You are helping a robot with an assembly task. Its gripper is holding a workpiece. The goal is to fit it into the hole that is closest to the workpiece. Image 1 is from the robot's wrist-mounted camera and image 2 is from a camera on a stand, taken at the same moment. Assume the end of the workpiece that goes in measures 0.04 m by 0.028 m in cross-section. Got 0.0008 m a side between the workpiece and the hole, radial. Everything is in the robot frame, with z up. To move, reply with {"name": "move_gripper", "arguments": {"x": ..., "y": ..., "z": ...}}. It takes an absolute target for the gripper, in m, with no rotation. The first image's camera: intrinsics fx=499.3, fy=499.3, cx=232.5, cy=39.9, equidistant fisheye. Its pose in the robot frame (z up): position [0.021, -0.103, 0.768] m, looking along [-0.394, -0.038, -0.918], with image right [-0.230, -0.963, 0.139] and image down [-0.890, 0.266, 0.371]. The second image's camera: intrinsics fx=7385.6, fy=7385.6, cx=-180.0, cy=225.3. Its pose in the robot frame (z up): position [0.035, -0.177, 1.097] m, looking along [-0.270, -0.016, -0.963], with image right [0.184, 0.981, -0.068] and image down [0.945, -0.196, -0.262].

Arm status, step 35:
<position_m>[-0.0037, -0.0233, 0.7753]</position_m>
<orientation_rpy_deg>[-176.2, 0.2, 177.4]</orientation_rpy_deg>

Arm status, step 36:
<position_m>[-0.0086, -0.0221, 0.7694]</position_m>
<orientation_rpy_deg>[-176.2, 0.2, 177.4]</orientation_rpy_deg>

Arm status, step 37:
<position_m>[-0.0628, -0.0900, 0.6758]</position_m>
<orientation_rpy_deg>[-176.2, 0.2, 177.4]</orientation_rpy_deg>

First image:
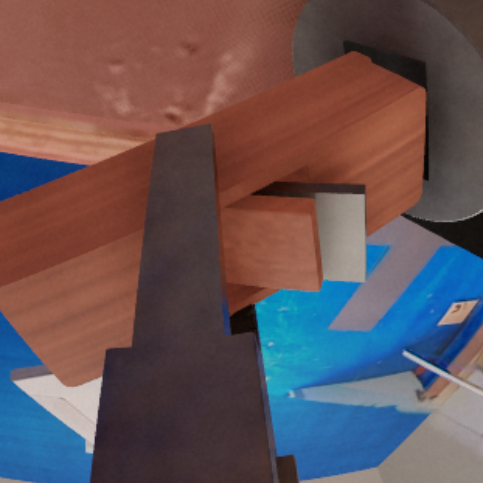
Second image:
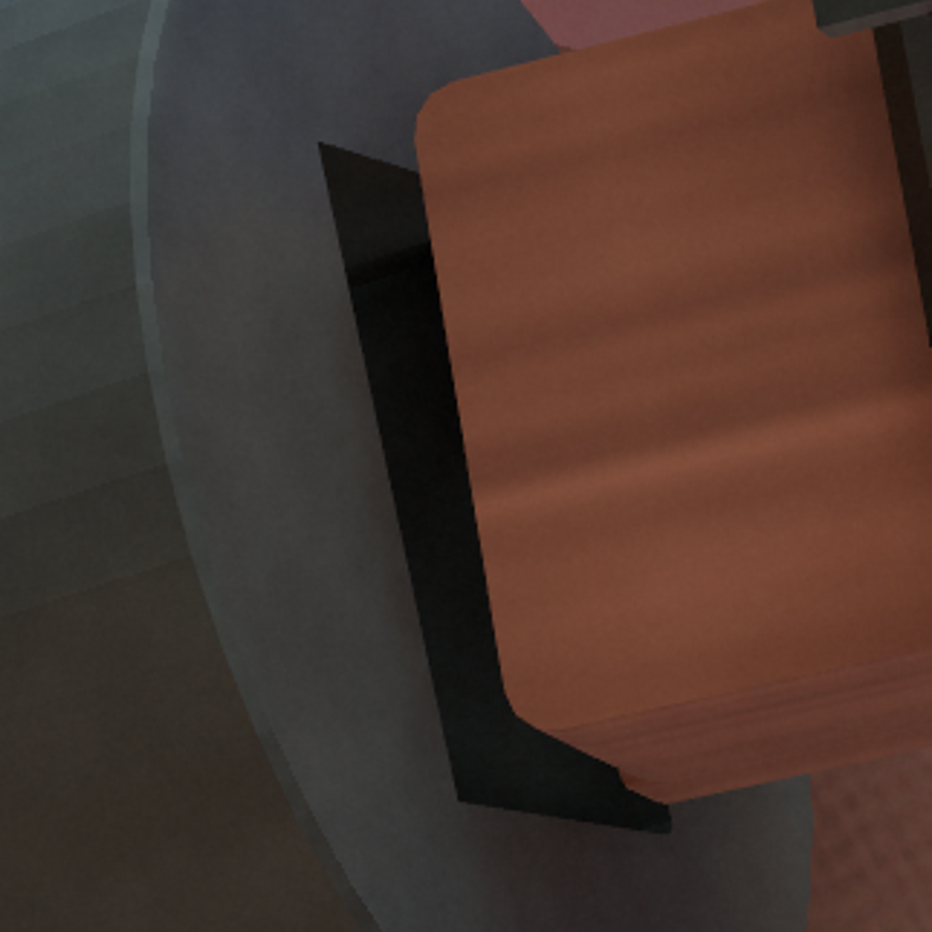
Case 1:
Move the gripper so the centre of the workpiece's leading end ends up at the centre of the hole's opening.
{"name": "move_gripper", "arguments": {"x": -0.0624, "y": -0.0921, "z": 0.6696}}

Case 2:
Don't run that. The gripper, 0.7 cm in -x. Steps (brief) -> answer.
Now at [-0.0628, -0.0900, 0.6758]
Move by [-0.0070, 0.0000, 0.0000]
x: -0.0628 - 0.0070 = -0.0698
y: -0.0900 + 0.0000 = -0.0900
z: 0.6758 + 0.0000 = 0.6758
Answer: {"name": "move_gripper", "arguments": {"x": -0.0698, "y": -0.0900, "z": 0.6758}}

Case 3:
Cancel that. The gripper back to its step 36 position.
{"name": "move_gripper", "arguments": {"x": -0.0086, "y": -0.0221, "z": 0.7694}}
